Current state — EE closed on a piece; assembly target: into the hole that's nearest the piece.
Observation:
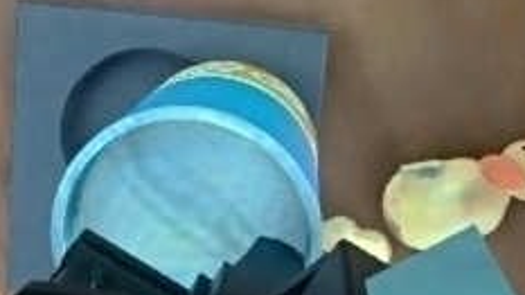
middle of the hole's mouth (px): [149, 138]
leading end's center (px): [225, 151]
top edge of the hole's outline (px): [146, 47]
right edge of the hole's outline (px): [240, 140]
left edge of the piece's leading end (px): [135, 149]
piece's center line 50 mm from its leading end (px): [202, 201]
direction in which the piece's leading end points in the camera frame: [0.09, -0.16, 0.98]
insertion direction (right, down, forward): [0.09, -0.16, 0.98]
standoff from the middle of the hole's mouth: 0.6 mm
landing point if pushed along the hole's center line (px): [225, 150]
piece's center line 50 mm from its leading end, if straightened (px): [202, 200]
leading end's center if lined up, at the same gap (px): [148, 139]
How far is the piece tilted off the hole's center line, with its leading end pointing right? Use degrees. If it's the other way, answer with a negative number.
0
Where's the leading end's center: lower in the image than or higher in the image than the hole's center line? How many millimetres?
lower, 3.7 mm
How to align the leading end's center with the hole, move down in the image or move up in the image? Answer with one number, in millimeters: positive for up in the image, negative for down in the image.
3.7
